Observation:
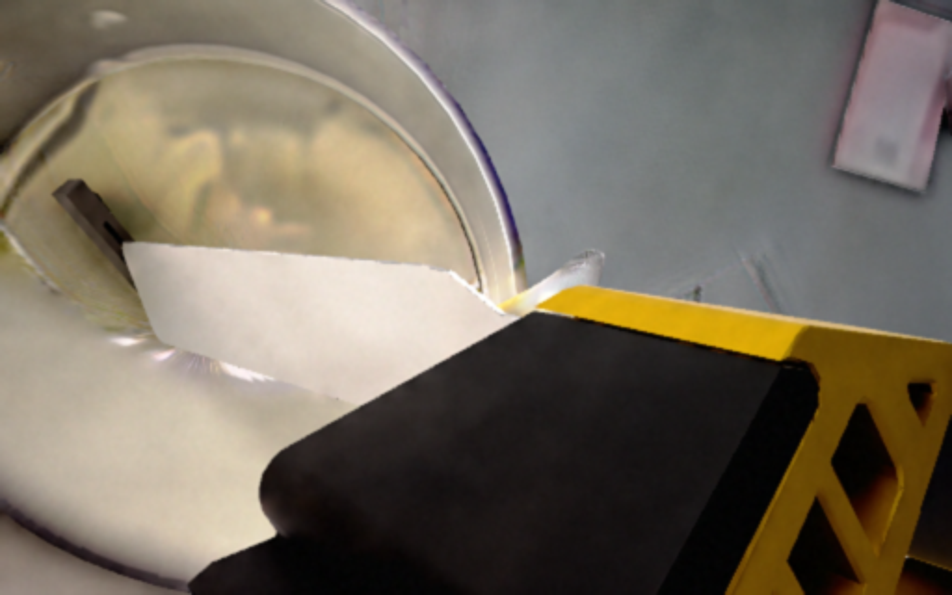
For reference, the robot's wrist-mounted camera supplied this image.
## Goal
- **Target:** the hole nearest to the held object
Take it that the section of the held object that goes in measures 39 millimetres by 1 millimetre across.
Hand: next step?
Swing the held object's tail end 4 degrees to the far side, pivoting on its leading end. Roll it 20 degrees counterclockwise, as seen from its tail end. Shift the held object 10 mm toward the top of the picture and 1 mm to the far side. Then guide it straight in.
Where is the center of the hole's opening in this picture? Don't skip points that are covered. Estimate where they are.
[140, 264]
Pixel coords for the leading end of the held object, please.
[138, 291]
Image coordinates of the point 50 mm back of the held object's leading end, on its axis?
[184, 301]
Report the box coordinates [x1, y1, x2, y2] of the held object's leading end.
[120, 248, 156, 333]
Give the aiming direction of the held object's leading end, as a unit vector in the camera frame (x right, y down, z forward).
[-0.55, -0.07, 0.83]
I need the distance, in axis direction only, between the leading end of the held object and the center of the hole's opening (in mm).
4 mm
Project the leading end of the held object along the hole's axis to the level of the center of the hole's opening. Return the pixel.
[134, 290]
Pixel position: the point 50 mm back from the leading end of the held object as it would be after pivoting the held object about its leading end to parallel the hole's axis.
[194, 301]
